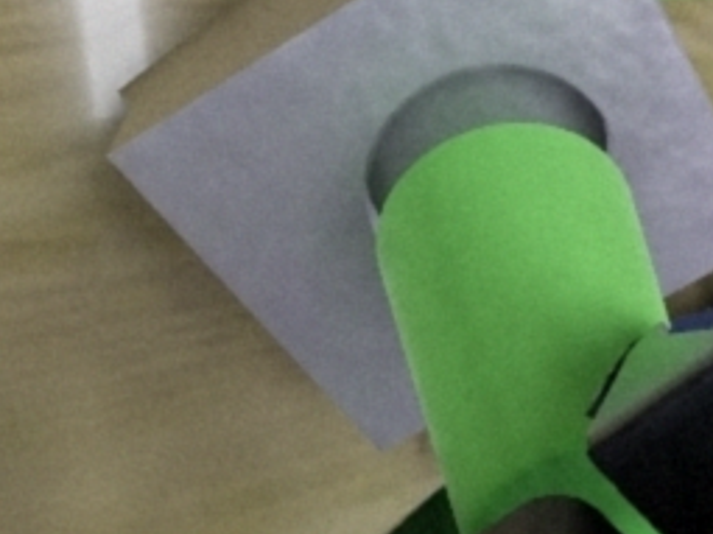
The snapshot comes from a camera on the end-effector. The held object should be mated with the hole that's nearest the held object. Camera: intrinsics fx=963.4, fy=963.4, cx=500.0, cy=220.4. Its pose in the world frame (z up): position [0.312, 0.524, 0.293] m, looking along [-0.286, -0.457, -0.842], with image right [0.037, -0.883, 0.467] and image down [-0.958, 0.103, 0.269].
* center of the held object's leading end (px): (507, 237)
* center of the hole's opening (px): (493, 186)
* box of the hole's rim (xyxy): [364, 64, 619, 292]
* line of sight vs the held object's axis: 37 deg
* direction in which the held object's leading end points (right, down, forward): [-0.17, -0.56, 0.81]
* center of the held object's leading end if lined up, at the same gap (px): (505, 227)

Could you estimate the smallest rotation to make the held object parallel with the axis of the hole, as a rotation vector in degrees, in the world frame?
[-2, 4, -2]

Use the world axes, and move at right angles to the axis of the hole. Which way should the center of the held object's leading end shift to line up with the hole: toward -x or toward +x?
+x

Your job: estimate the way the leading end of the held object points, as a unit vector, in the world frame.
[0.30, -0.28, -0.91]

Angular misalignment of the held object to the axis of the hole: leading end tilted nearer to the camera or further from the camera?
nearer

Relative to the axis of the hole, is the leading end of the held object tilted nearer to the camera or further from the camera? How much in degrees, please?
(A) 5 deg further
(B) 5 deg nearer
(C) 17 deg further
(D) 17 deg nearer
B

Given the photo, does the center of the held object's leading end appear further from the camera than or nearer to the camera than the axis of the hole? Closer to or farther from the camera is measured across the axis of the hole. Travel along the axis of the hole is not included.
further

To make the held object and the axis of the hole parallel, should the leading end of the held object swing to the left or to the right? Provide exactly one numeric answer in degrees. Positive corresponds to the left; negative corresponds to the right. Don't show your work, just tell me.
-1

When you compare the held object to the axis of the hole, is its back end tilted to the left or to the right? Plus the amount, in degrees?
1 deg right
